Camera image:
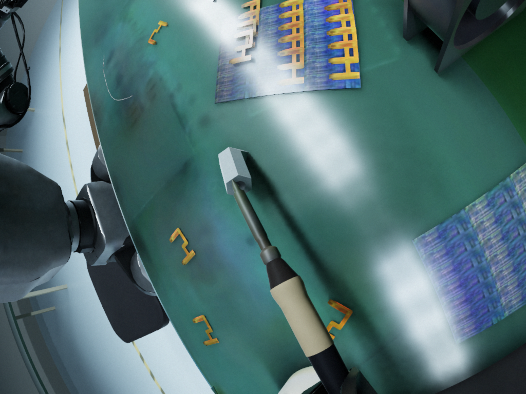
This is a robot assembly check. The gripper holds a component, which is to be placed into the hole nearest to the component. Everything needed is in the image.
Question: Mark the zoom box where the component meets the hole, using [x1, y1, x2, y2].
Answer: [180, 120, 280, 220]
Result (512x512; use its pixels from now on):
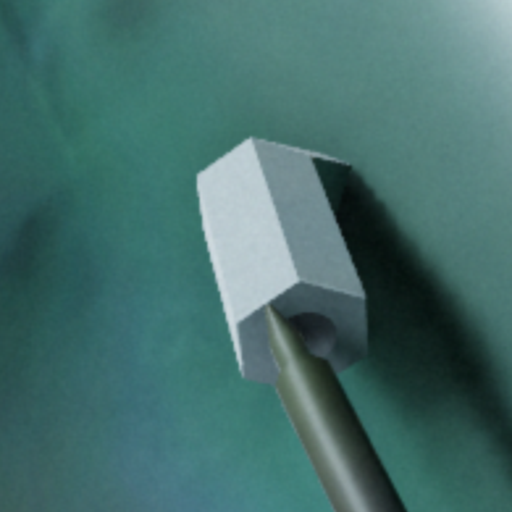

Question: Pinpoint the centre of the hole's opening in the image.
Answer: [304, 339]

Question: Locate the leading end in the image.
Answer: [268, 306]

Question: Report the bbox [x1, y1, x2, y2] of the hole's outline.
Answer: [270, 312, 337, 365]

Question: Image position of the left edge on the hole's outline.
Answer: [271, 349]

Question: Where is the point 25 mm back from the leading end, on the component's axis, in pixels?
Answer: [344, 458]

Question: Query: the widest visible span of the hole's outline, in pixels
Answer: 68 px

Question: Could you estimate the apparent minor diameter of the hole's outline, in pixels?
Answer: 50 px

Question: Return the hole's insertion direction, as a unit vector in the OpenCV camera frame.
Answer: [-0.27, -0.66, 0.70]

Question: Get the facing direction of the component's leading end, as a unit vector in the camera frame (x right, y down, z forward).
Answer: [-0.43, -0.79, 0.43]

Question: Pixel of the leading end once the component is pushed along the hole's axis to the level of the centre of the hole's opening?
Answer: [267, 302]

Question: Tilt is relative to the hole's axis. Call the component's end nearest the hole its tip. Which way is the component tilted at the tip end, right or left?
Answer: Left

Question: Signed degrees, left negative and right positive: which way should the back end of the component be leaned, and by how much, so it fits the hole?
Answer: -7.7°

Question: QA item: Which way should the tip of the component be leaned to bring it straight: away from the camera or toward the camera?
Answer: The tip should be leaned 18.2° away from the camera.

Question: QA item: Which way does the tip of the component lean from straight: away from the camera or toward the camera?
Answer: The tip leans 18.2° toward the camera.

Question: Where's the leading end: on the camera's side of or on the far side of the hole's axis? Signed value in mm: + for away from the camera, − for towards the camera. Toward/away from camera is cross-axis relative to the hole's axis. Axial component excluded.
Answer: -8
